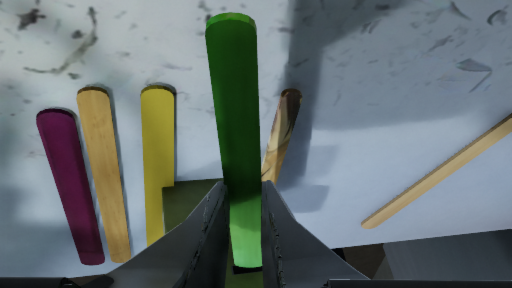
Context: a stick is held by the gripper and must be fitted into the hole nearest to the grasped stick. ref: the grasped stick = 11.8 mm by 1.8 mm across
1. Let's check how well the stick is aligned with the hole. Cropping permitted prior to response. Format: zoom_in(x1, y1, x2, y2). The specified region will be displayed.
zoom_in(200, 180, 300, 280)
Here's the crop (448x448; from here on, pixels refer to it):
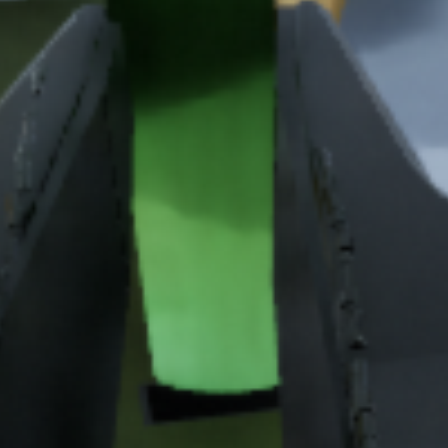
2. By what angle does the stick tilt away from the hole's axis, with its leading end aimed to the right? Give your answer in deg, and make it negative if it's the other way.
7
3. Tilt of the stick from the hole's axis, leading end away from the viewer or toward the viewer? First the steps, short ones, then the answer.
Leading end at (222, 382)
50 mm back along its center line: (205, 149)
If it were straight, that would be at (311, 97)
The difference has a component of 76.5 px toward the viewer
At about 11.93 px/mm, that's 76.5 / 11.93 = 6.4 mm
Its tail end leans asin(6.4 / 50) = 7° that way, so its leading end points away from the viewer
Answer: Away
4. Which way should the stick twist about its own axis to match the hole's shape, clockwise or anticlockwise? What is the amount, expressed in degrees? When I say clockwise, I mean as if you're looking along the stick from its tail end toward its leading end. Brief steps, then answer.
Across its leading end, its midline runs from (173, 382) to (271, 382)
Matched to the hole, that would run from (173, 391) to (270, 373)
So it's rolled about 10° clockwise
Answer: Anticlockwise, 10 degrees
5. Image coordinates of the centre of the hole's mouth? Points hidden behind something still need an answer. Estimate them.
(222, 396)
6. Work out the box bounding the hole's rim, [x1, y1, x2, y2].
[145, 369, 298, 423]
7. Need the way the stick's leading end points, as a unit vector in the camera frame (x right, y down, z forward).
[0.01, 0.54, 0.84]
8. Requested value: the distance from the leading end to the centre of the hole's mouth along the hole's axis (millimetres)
3.8 mm
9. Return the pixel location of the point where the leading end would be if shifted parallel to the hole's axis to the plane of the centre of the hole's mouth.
(217, 399)
